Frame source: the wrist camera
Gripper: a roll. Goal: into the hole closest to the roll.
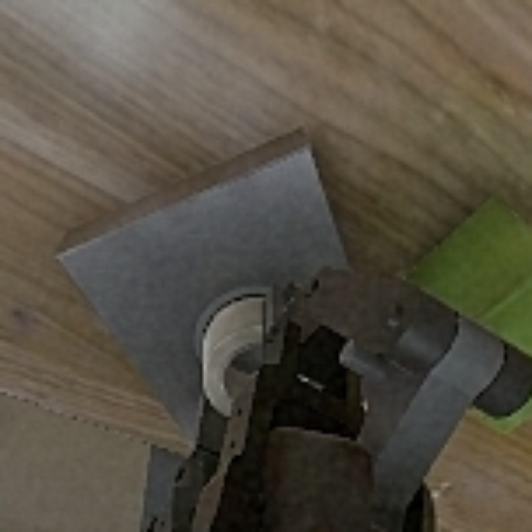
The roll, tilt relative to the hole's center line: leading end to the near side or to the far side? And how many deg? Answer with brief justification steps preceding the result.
If it were straight, the roll would be seen about 35° from end-on
It's seen about 30° from end-on
Its rear end leans 35 - 30 = 5° to the near side, so its leading end points to the far side
So: far side, 5°
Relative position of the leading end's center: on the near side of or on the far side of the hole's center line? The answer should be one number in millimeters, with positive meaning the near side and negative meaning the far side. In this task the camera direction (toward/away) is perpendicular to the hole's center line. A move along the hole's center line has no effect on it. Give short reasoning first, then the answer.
Leading end at (257, 345), hole at (257, 340)
Gap along the axis ≈ 5.6 mm
Pushed straight in, it lands at (256, 336)
Its miss has a component of 4.1 px to the near side
Scale that way ≈ 2.16 px/mm
Offset = 4.1 / 2.16 = 1.9 mm
So: 1.9
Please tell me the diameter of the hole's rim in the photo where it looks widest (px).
107 px
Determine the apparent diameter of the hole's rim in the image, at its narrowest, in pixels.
88 px
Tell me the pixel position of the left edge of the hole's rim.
(203, 347)
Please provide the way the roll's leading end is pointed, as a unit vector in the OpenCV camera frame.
[-0.09, -0.56, 0.82]
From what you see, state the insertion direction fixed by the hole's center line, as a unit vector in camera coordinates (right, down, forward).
[-0.09, -0.63, 0.77]
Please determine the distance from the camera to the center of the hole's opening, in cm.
20.4 cm
